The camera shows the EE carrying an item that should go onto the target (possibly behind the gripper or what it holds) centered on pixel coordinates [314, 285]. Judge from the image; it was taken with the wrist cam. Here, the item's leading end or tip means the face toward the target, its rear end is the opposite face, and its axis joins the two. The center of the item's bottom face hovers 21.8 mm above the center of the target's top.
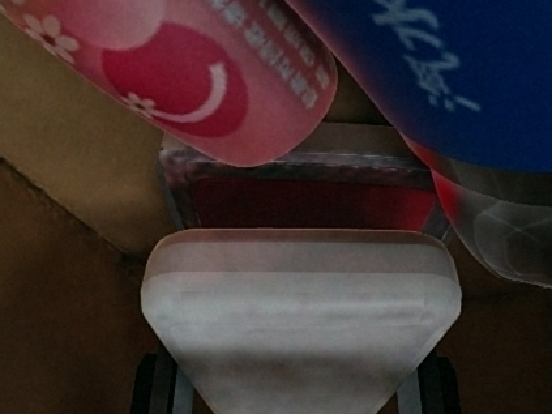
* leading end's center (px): (296, 330)
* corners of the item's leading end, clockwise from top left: (158, 222), (444, 227), (363, 381), (223, 379)
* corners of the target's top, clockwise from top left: (150, 162), (499, 173), (388, 341), (222, 340)
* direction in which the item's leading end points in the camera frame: [0.01, -0.85, 0.52]
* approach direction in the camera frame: [0.01, -0.89, 0.45]
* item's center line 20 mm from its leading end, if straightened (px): (296, 393)
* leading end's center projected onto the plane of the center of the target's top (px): (296, 269)

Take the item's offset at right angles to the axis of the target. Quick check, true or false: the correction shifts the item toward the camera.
False

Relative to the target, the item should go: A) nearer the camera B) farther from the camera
B

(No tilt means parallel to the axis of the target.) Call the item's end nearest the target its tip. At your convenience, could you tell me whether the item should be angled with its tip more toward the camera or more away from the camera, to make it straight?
Toward

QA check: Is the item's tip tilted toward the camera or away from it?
The tip is tilted 4.9° away from the camera.

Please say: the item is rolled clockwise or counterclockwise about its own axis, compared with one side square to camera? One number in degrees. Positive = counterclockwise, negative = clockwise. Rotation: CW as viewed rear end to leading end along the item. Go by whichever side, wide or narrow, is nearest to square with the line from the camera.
-1.5
